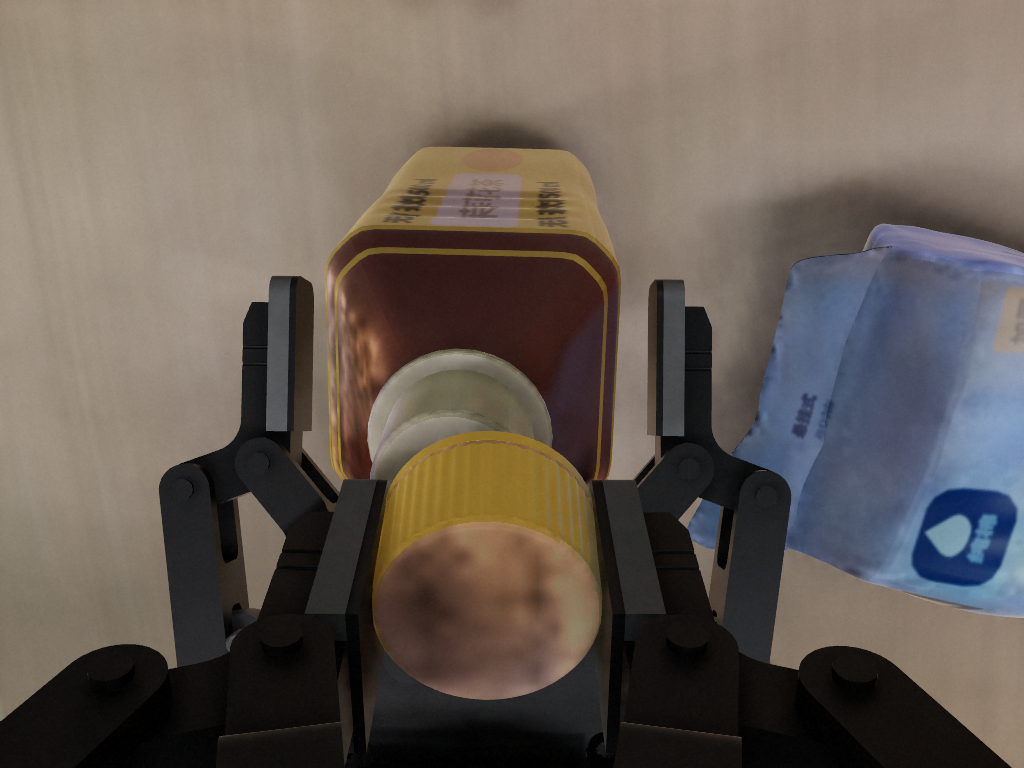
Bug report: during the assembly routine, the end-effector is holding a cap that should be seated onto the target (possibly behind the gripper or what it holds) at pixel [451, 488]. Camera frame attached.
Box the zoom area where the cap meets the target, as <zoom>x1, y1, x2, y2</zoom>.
<zoom>270, 260, 750, 740</zoom>
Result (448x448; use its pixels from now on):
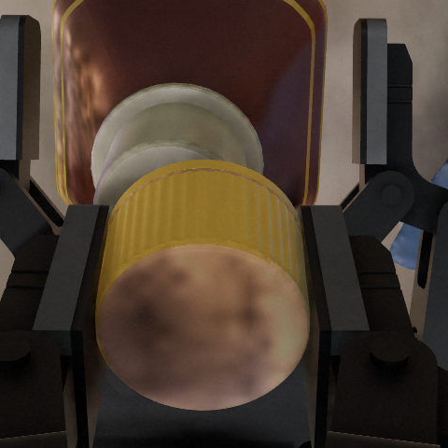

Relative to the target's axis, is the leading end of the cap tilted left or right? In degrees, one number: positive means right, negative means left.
-3

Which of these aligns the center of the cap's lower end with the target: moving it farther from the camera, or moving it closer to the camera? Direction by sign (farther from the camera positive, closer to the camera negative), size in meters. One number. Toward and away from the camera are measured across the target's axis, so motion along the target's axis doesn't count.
-0.002

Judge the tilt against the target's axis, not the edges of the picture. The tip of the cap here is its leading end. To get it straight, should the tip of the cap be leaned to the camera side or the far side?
Lean it 10° to the far side.

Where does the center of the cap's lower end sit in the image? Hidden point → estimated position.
(204, 243)

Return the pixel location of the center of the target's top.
(169, 212)

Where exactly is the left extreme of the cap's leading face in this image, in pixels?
(105, 233)

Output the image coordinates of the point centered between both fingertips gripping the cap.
(205, 274)

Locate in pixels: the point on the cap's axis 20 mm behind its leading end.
(202, 322)

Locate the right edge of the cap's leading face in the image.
(302, 254)

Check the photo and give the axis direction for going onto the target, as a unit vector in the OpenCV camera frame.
[0.02, -0.31, 0.95]

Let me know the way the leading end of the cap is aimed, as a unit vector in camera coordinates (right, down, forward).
[0.00, -0.47, 0.88]

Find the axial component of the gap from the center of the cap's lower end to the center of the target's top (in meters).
0.005 m

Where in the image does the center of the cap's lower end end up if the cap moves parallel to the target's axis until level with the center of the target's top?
(205, 230)

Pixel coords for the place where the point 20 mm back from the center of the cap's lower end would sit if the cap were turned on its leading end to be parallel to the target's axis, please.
(199, 302)

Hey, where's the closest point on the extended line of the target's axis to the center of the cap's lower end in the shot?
(166, 225)
